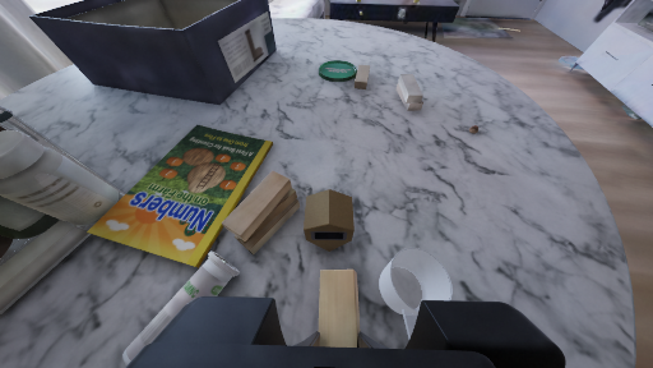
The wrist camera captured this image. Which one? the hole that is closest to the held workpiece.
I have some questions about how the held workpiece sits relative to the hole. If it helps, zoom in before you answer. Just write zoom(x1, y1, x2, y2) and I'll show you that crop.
zoom(220, 158, 430, 368)
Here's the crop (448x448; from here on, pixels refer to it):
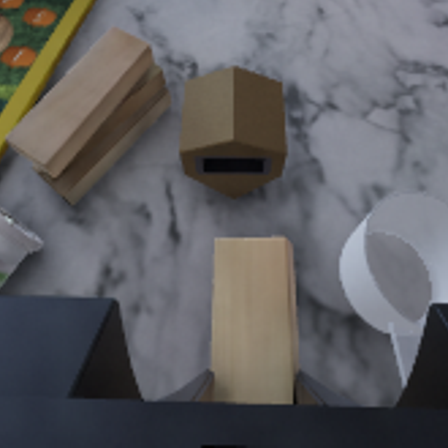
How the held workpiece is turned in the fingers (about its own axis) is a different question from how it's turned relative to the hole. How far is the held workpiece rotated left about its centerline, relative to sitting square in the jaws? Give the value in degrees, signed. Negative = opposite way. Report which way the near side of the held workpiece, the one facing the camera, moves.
+13
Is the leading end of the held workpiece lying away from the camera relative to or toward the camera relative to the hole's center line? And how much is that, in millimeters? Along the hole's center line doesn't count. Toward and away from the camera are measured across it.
Can't tell exactly from this view: probably between 21.0 mm toward and 8.0 mm toward. A closer look or another angle would help.
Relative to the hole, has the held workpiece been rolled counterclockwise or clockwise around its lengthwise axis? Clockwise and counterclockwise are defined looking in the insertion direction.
Counterclockwise
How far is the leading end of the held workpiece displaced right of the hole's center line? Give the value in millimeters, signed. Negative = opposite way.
+8.0
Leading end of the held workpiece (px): (254, 240)
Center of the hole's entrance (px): (233, 165)
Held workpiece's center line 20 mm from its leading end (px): (255, 307)
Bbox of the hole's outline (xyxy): [201, 158, 265, 173]
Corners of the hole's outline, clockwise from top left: (201, 158), (265, 158), (262, 173), (203, 172)
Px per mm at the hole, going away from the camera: 0.9
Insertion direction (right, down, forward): [0.02, -0.81, 0.59]
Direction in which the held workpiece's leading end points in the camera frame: [0.02, -0.85, 0.52]
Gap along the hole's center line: 32.3 mm
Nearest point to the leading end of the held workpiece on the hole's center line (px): (232, 248)
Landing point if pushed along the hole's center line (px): (252, 153)
